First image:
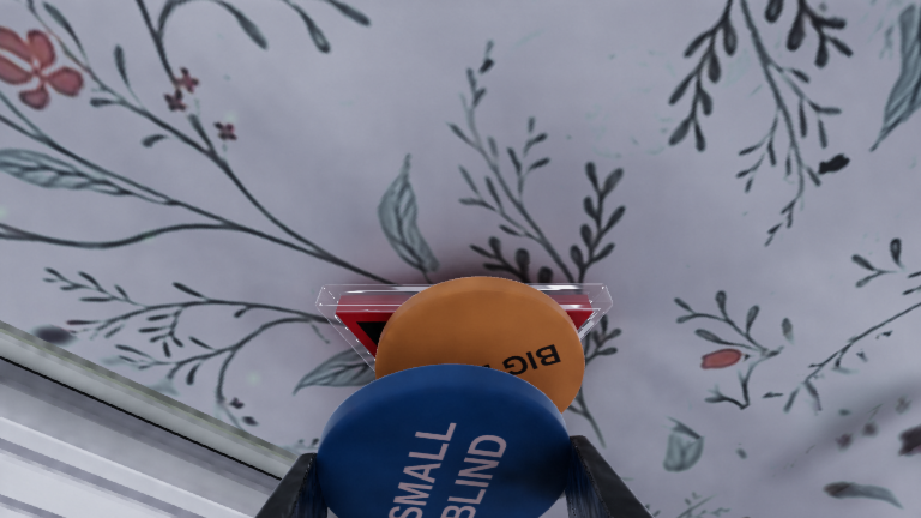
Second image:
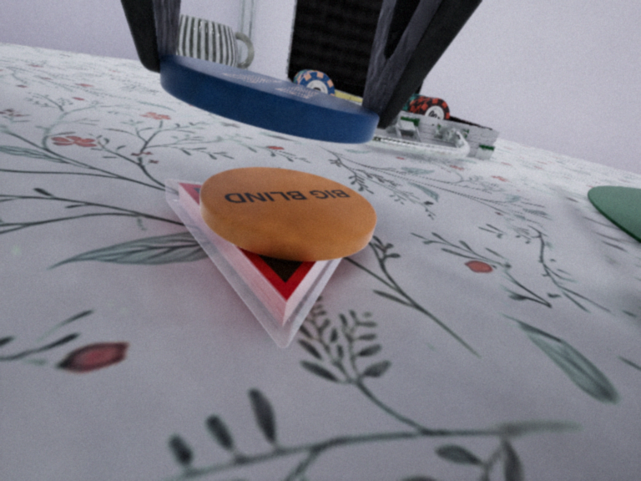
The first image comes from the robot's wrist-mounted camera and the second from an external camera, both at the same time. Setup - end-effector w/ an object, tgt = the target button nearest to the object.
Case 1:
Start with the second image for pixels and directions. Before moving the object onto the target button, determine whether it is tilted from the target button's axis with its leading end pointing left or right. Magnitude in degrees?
4 degrees left
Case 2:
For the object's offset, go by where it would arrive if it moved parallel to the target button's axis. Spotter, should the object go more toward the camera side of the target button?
No
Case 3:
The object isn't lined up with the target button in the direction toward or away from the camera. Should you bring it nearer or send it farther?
Farther
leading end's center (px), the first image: (445, 452)
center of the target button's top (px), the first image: (479, 376)
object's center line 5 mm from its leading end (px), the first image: (446, 475)
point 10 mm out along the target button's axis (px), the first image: (481, 409)
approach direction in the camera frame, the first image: [0.00, -0.53, 0.85]
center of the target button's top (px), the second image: (293, 195)
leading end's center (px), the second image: (274, 111)
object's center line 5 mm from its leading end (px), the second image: (278, 88)
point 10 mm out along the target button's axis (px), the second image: (298, 160)
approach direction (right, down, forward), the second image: [-0.19, 0.85, 0.49]
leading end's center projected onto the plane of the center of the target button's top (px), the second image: (265, 192)
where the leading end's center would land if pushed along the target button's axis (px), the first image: (447, 376)
